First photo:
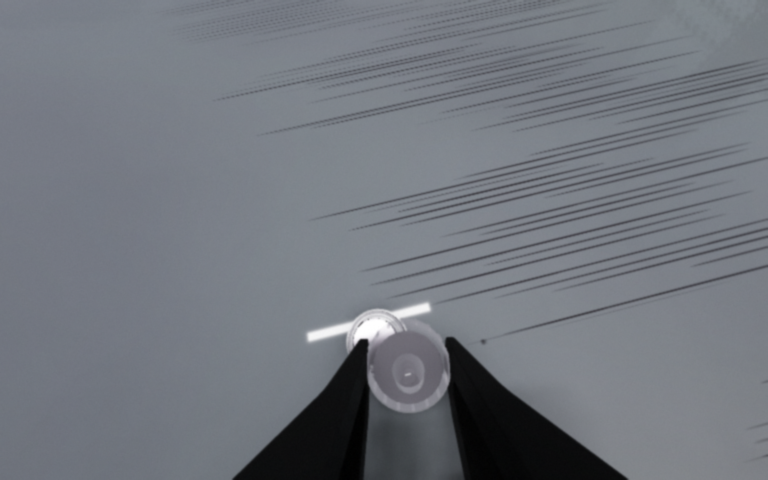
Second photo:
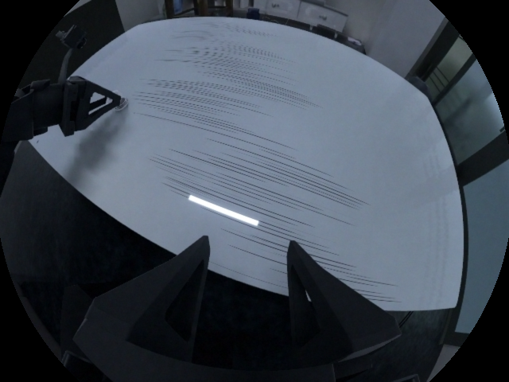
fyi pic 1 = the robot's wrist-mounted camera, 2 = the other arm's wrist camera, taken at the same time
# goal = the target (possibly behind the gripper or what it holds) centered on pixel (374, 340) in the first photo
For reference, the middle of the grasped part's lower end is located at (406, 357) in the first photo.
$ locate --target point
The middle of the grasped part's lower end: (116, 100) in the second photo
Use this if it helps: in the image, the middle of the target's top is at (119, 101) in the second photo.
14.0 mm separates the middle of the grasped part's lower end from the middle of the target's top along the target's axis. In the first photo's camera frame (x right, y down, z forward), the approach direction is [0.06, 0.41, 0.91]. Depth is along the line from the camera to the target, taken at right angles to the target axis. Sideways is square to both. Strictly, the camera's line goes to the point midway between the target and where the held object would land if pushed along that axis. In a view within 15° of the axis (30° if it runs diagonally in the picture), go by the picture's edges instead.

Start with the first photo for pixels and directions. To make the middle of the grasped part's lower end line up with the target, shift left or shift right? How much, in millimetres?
13.8 mm left
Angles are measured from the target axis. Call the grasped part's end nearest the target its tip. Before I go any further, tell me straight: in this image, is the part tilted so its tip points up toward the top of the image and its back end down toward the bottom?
Yes
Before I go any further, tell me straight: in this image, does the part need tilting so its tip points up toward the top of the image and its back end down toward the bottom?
No
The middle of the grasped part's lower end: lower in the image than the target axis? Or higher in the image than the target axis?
lower
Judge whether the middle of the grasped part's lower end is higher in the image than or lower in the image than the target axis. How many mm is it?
7.4 mm lower
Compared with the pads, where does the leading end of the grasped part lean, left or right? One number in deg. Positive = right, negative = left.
0
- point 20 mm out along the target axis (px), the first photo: (370, 336)
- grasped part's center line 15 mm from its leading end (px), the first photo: (408, 372)
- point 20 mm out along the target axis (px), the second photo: (115, 93)
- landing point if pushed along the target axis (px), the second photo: (119, 106)
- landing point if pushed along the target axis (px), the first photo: (406, 358)
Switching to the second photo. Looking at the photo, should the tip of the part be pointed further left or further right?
It should be pointed further left.
